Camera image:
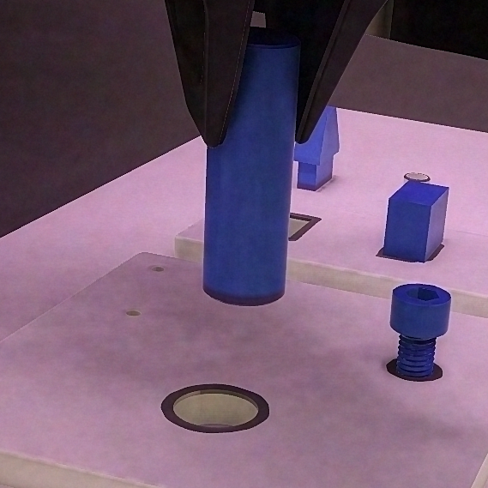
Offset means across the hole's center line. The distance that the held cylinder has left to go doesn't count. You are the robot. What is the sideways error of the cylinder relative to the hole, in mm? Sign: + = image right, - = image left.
+4.7 mm

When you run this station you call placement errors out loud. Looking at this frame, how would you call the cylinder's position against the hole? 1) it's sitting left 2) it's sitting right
2

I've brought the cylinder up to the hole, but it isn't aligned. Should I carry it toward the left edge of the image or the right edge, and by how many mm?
The left edge, 4.7 mm

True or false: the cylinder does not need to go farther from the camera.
True

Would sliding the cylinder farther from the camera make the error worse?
Yes

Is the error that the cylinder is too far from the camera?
Yes
